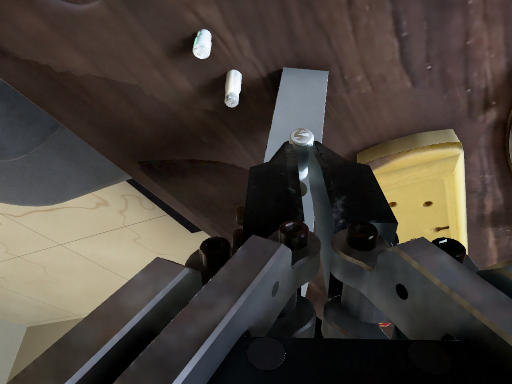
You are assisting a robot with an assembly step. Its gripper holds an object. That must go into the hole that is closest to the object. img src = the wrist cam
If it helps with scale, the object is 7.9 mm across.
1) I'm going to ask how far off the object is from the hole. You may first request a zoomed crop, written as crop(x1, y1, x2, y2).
crop(240, 120, 370, 250)
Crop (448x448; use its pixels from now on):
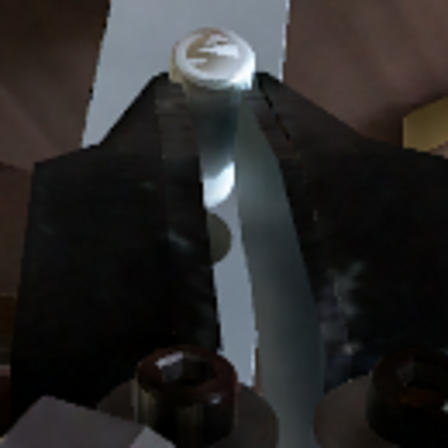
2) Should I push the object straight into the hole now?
No. Shift the object 7 mm away from the viewer. Then guide it straight in.
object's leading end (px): (200, 185)
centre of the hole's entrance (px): (194, 237)
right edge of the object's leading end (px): (232, 188)
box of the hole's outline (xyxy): [157, 208, 232, 268]
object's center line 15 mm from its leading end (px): (209, 86)
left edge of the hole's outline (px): (157, 233)
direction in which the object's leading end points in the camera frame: [0.03, 0.60, 0.80]
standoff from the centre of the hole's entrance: 18 mm
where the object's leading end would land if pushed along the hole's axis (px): (189, 282)
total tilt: 1 deg
